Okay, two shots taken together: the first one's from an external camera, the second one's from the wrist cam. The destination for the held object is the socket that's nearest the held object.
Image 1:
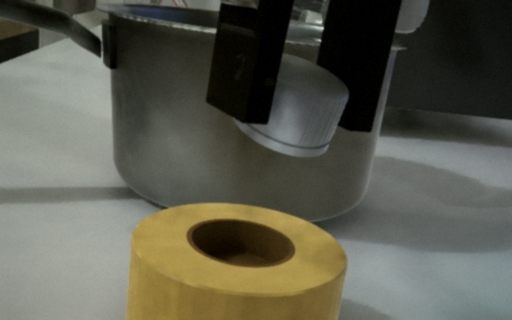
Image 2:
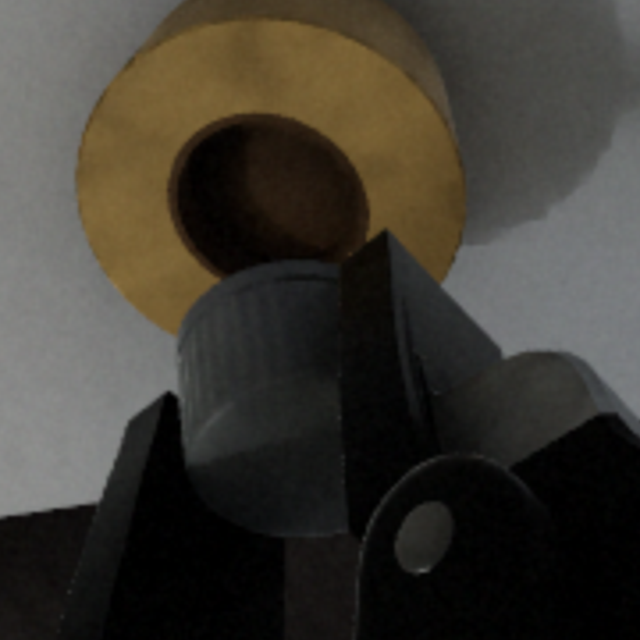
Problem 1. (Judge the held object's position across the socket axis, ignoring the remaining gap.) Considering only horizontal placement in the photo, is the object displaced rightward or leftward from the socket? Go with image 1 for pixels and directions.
It's displaced rightward.

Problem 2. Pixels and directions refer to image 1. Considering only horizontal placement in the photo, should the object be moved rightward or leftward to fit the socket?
It should be moved leftward.

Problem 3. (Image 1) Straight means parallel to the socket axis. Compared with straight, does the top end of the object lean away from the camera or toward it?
toward

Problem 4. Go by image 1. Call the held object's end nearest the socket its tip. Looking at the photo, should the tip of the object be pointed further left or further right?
It should be pointed further right.

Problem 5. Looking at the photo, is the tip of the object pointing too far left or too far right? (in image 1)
It's pointing too far left.

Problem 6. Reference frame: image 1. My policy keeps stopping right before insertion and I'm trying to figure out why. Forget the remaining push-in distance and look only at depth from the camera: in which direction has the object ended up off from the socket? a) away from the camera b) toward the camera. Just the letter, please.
b

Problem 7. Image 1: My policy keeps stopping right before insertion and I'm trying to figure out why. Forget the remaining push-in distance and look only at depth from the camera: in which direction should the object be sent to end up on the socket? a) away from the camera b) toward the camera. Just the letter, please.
a

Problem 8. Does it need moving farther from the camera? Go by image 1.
Yes.
